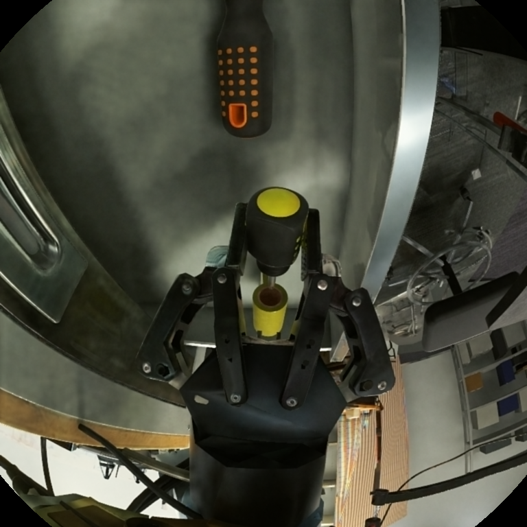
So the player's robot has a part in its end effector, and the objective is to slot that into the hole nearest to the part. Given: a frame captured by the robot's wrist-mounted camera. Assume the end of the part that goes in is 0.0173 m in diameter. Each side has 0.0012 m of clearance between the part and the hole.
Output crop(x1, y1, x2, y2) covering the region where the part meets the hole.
crop(230, 230, 330, 330)
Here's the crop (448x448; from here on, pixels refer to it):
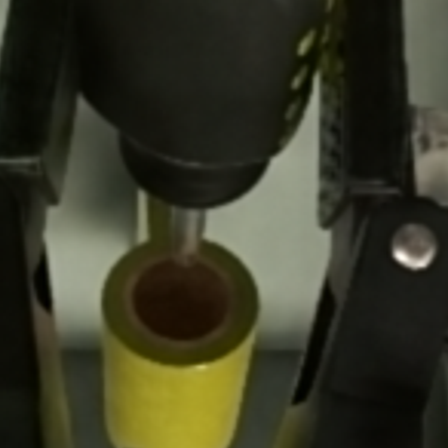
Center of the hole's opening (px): (180, 298)
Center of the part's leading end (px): (184, 263)
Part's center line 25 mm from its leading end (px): (190, 199)
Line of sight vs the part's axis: 26°
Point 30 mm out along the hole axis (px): (188, 208)
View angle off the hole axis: 32°
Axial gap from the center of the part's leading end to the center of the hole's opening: 13.2 mm
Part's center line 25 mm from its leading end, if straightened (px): (191, 182)
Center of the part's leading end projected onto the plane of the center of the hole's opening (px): (181, 300)
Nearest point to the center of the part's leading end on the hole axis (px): (184, 261)
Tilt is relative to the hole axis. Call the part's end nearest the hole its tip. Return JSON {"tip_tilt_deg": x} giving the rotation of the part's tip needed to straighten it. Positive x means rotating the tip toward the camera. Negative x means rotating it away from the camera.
{"tip_tilt_deg": 8}
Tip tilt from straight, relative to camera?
8° away from the camera.
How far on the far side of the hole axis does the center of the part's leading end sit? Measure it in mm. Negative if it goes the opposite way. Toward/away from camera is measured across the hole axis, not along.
-0.5
